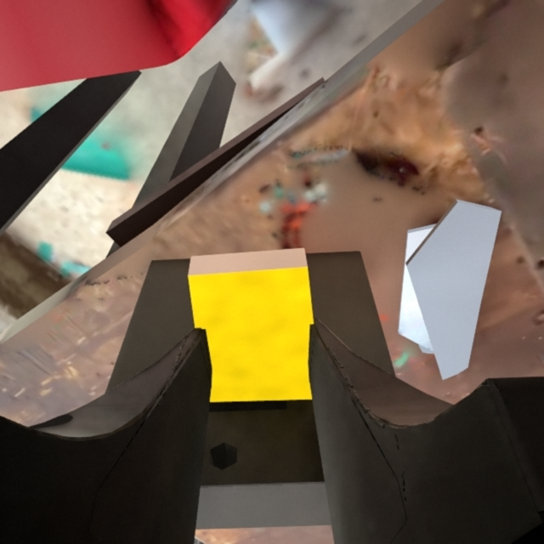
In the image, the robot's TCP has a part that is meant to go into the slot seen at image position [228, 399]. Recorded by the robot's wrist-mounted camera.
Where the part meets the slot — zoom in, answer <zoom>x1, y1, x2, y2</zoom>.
<zoom>80, 190, 380, 490</zoom>
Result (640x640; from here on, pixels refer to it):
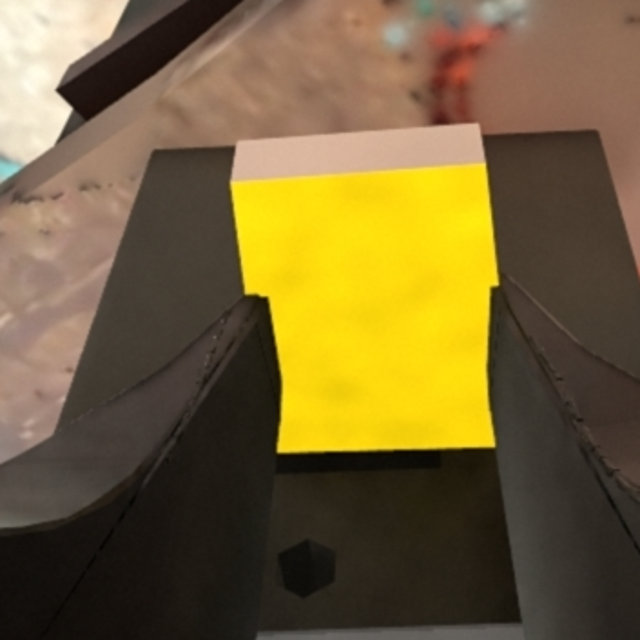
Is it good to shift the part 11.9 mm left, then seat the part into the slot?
No. Swing the part's rear end 3° left, pivoting on its leading end. Then make that move, and guide it straight in.
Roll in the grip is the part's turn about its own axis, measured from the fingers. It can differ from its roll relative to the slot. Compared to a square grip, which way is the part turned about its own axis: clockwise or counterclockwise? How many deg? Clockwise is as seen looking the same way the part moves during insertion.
1° counterclockwise
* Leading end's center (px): [390, 426]
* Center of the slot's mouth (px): [315, 448]
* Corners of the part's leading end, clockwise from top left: [270, 407], [508, 401], [515, 446], [266, 452]
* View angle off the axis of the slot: 41°
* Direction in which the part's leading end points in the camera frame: [-0.01, 0.80, 0.59]
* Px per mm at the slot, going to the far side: 5.0
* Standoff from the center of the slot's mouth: 2.3 mm
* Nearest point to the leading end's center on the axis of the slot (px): [314, 438]
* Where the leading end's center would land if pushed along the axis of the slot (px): [391, 436]
